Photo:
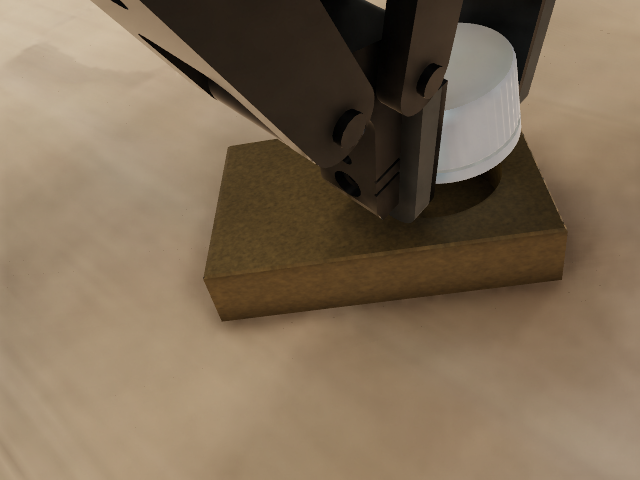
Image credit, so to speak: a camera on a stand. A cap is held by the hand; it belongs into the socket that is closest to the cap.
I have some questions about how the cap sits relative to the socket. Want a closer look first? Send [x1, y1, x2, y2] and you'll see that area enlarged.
[280, 10, 640, 370]
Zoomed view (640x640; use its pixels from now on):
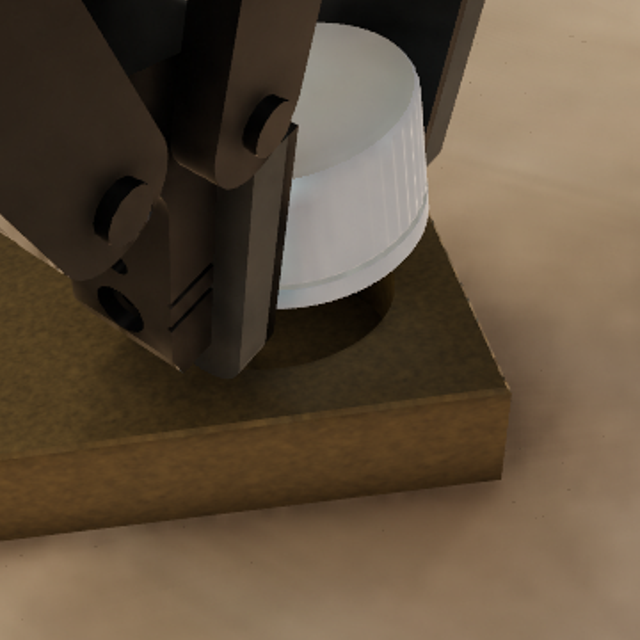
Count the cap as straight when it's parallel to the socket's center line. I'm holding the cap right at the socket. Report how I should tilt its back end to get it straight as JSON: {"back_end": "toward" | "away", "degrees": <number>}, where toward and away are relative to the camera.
{"back_end": "away", "degrees": 7}
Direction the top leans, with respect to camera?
Toward the camera.
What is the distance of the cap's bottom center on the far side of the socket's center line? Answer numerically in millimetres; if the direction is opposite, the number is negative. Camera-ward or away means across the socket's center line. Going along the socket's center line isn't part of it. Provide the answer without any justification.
-3.0
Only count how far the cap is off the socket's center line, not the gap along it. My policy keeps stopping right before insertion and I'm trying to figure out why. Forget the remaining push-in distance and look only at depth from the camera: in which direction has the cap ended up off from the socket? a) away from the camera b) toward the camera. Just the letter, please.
b
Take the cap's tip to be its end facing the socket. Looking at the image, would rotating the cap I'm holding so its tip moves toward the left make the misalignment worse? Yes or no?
No
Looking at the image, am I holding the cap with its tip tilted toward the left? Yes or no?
No
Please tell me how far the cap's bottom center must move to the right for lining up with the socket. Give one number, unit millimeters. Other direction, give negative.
-4.3
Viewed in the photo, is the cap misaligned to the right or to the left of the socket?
Right
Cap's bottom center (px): (296, 219)
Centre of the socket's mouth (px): (266, 287)
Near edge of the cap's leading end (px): (304, 308)
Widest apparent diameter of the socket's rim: 252 px
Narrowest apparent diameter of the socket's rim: 150 px
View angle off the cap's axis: 50°
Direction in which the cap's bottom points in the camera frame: [0.27, 0.64, 0.72]
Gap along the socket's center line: 12.1 mm
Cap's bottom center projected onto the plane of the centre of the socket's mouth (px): (300, 299)
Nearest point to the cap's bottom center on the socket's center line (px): (260, 209)
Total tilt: 8°
